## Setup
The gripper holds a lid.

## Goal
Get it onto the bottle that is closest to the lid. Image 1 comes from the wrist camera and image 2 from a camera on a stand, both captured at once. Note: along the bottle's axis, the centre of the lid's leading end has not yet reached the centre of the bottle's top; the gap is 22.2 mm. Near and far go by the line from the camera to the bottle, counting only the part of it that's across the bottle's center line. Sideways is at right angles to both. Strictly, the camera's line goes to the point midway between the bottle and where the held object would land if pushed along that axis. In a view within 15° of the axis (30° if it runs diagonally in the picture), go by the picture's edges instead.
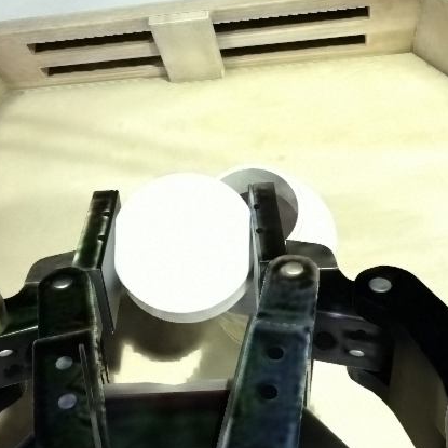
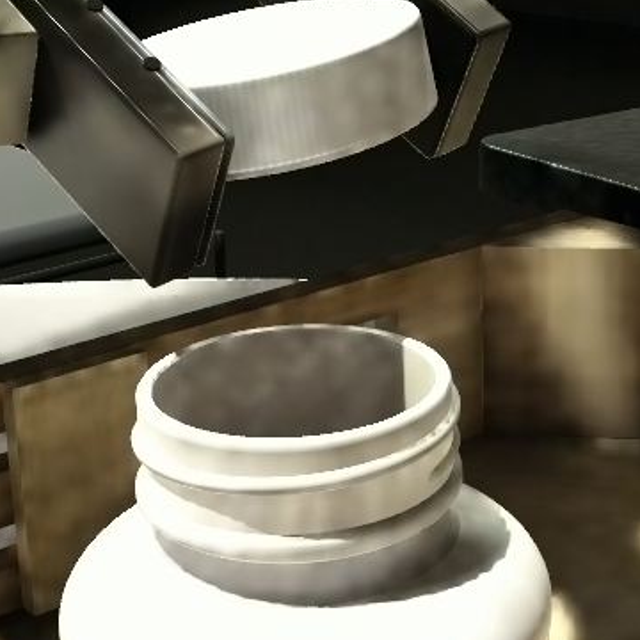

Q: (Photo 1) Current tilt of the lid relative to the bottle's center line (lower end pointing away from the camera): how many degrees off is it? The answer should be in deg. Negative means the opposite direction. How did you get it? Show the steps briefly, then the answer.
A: Lower end at (186, 252)
10 mm back along its center line: (183, 240)
If it were straight, that would be at (178, 239)
The difference has a component of 3.5 px towards the camera
At about 3.37 px/mm, that's 3.5 / 3.37 = 1.0 mm
Its rear end leans asin(1.0 / 10) = 6° that way, so its lower end points away from the camera
Final answer: 6

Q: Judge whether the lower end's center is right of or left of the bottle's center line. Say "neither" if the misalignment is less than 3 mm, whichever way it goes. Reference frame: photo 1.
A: left

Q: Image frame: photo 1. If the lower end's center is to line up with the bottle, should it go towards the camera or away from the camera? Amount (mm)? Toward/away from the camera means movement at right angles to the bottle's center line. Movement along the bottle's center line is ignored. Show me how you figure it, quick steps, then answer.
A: Photo 1: lower end at (186, 252), bottle at (249, 210)
Photo 2: lower end at (276, 127), bottle at (294, 376)
Let g be the gap along the axis, d the offset away from photo 1's camera, and s the offset to the right in photo 1
s ≈ -22.5 mm
In photo 1 it looks -6.0 mm out along the axis: 0.43 g + 0.89 d + 0.11 s = -6.0
In photo 2 it looks 30.6 mm out along the axis: 0.93 g - 0.19 d - 0.31 s = 30.6
Solving: g = 22.4 mm, d = -14.8 mm
Final answer: away, 14.8 mm
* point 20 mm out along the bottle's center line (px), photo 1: (240, 182)
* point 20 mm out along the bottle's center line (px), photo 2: (285, 202)
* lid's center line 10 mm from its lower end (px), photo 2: (260, 48)
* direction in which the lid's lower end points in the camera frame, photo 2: [0.18, 0.93, 0.31]
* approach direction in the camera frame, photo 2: [0.03, 0.96, 0.27]
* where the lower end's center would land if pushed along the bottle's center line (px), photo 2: (285, 298)
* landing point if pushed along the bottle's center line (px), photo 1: (202, 277)

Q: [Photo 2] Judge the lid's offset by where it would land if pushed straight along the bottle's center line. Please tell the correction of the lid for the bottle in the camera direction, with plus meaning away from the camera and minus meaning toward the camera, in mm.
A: -26.8 mm

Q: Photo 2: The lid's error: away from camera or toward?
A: Away from the camera.
